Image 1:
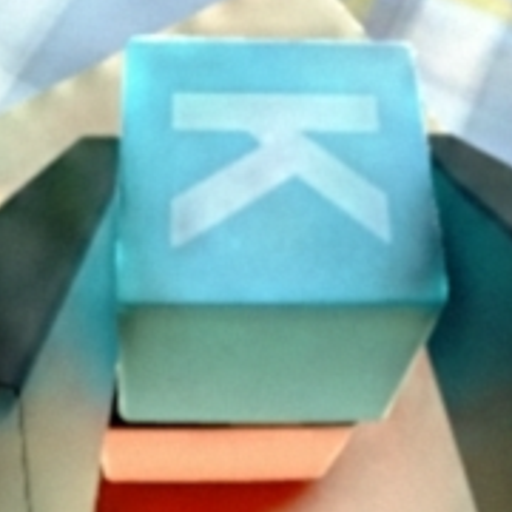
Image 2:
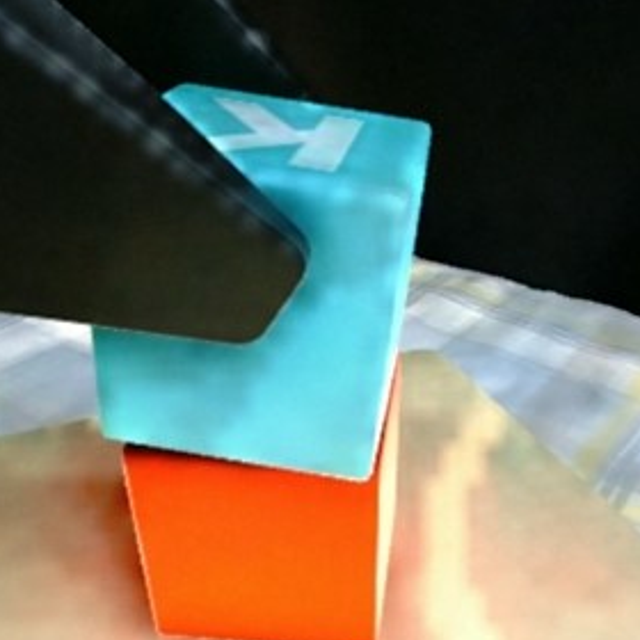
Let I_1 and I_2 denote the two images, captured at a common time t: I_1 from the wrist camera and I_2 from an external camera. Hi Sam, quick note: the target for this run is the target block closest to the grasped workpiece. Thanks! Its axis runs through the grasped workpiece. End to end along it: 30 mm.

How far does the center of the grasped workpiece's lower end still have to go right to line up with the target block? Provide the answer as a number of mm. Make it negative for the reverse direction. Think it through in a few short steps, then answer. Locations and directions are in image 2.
Leading end at (265, 392), target block at (274, 390)
Gap along the axis ≈ 1.5 mm
Pushed straight on, it lands at (266, 402)
Its miss has a component of 9.3 px left
Scale that way ≈ 8.2 px/mm
Offset = 9.3 / 8.2 = 1.1 mm
Final answer: 1.1
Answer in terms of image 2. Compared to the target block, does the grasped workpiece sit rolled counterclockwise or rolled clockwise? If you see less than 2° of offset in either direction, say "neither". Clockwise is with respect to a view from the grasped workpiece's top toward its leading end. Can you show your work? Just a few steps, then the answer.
Across its leading end, its midline runs from (147, 372) to (384, 412)
Matched to the target block, that would run from (146, 373) to (385, 410)
So it's rolled about 1° clockwise
Final answer: neither
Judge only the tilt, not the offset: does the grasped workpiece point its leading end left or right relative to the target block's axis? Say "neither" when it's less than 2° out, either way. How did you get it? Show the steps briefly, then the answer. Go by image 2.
Leading end at (265, 392)
30 mm back along its center line: (277, 136)
If it were straight, that would be at (246, 133)
The difference has a component of 30.1 px right
At about 10.21 px/mm, that's 30.1 / 10.21 = 2.9 mm
Its top leans asin(2.9 / 30) = 6° that way, so its leading end points left
Final answer: left
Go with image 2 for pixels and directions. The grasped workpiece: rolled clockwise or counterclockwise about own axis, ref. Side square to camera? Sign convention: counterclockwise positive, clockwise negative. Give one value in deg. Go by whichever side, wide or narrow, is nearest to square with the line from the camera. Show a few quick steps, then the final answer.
Across its leading end, its midline runs from (147, 372) to (384, 412)
Square to the camera, that would run from (140, 385) to (384, 398)
So it's rolled about 12° clockwise
Final answer: -12
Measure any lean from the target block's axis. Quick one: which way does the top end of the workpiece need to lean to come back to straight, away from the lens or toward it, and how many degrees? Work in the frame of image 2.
Away from the lens, 2°
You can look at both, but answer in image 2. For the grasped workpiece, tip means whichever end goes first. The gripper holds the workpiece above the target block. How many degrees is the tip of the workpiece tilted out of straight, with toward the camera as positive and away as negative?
-2°
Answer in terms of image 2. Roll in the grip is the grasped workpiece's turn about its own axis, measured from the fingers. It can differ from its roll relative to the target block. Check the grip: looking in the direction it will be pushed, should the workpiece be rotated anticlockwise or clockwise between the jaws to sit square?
It should be rotated anticlockwise between the jaws.
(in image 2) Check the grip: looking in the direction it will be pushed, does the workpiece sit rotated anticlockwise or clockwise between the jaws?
It sits rotated clockwise between the jaws.
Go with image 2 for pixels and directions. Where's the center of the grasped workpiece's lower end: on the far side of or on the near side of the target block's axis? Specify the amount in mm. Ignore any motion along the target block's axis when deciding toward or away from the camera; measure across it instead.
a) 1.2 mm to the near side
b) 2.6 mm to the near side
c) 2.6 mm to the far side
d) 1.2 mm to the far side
b
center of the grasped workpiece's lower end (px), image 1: (252, 305)
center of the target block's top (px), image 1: (226, 306)
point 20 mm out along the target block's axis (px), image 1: (238, 237)
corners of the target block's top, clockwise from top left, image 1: (99, 192), (343, 190), (362, 426), (94, 431)
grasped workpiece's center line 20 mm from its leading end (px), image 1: (268, 217)
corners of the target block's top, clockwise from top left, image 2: (193, 329), (401, 343), (381, 470), (115, 451)
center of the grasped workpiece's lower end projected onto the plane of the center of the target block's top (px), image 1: (251, 310)
